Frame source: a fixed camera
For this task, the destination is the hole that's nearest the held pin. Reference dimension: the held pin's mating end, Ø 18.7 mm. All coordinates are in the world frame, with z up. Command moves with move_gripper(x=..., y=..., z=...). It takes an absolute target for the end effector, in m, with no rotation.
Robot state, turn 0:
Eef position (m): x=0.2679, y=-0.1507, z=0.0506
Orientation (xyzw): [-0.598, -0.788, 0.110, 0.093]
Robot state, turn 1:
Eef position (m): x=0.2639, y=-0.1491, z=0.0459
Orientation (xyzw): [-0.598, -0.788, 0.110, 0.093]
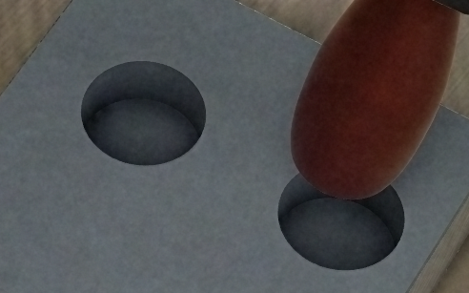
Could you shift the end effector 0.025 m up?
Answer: move_gripper(x=0.2639, y=-0.1491, z=0.0709)
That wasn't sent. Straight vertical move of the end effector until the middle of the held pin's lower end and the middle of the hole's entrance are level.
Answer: move_gripper(x=0.2639, y=-0.1491, z=0.0284)
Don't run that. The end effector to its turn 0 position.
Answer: move_gripper(x=0.2679, y=-0.1507, z=0.0506)
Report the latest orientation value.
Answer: [-0.598, -0.788, 0.110, 0.093]
